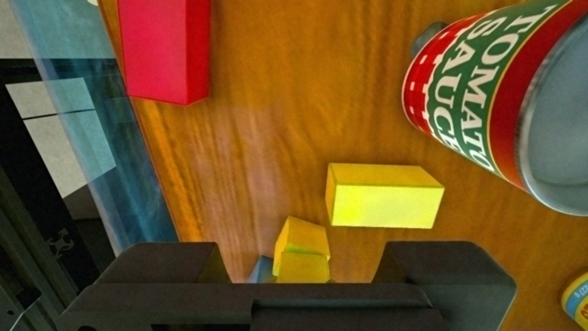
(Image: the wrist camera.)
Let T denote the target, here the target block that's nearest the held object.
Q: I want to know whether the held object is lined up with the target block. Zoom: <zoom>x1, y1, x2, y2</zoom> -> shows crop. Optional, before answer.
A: <zoom>260, 200, 370, 310</zoom>
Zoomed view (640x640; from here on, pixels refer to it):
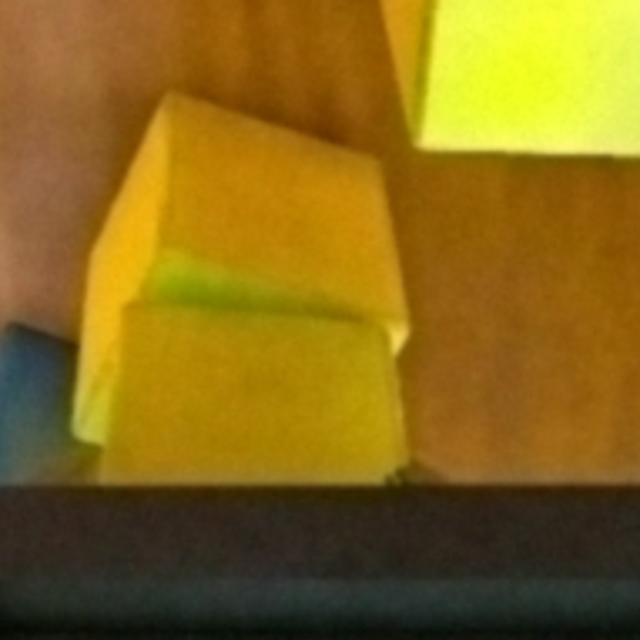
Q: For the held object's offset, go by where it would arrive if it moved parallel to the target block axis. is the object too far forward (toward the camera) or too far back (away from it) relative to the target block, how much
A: too far back, 2.6 mm
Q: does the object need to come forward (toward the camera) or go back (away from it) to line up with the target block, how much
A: forward, 2.6 mm
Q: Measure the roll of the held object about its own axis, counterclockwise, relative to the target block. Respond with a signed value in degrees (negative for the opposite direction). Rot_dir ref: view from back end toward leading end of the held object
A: 15
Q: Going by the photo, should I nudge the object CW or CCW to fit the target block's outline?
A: Nudge it 15° CW.
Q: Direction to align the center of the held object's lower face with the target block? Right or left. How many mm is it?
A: 0.2 mm left
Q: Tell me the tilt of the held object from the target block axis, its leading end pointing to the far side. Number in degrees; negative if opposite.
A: -1
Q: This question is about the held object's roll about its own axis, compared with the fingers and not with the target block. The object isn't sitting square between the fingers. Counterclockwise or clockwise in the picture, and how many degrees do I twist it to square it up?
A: Counterclockwise, 8°
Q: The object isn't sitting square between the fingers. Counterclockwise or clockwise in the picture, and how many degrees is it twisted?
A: Clockwise, 8°
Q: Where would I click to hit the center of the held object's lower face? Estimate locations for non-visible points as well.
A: (240,411)
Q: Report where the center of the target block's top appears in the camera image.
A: (237,386)
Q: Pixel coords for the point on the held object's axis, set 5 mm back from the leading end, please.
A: (240,449)
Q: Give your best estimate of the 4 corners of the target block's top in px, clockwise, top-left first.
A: (159,248), (417,328), (308,510), (66,440)
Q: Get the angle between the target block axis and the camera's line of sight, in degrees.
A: 46
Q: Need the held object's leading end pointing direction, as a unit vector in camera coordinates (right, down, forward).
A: [0.02, -0.42, 0.91]
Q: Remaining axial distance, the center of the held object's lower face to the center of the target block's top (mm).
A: 1.1 mm
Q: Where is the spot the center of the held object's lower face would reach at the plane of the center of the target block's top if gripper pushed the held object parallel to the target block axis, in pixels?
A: (239,403)
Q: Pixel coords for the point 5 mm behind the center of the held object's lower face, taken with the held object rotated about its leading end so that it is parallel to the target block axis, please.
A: (241,448)
